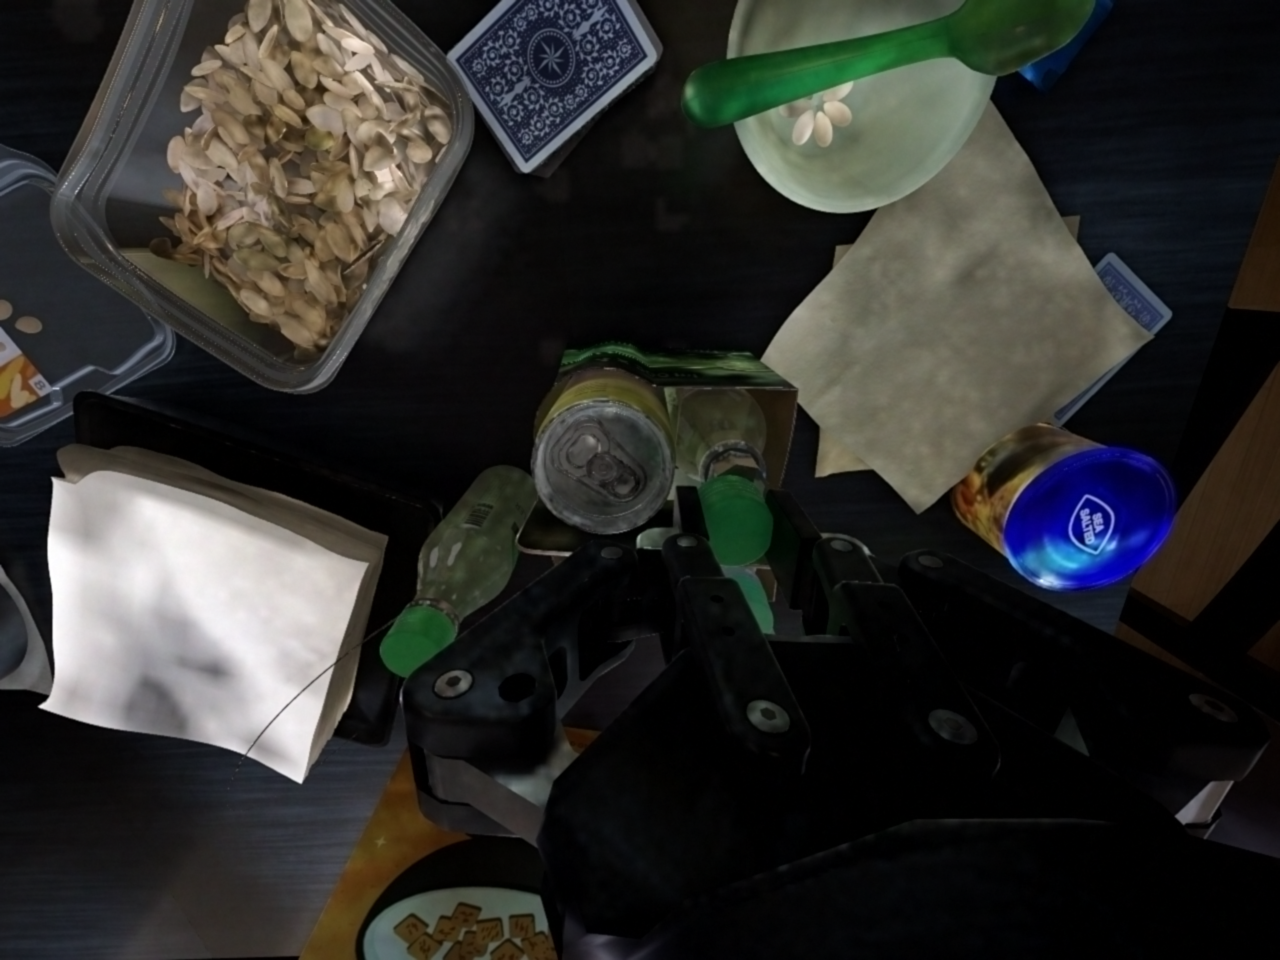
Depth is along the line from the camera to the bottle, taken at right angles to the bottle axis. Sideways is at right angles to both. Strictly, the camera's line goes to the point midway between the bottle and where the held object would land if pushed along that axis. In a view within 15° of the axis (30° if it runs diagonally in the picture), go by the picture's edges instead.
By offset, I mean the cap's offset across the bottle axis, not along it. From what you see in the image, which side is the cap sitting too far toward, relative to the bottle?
The left
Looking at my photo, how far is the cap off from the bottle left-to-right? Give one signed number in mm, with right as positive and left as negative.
-7.0 mm
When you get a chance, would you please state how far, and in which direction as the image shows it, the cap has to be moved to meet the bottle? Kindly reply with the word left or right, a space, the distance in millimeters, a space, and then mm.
right 7.0 mm
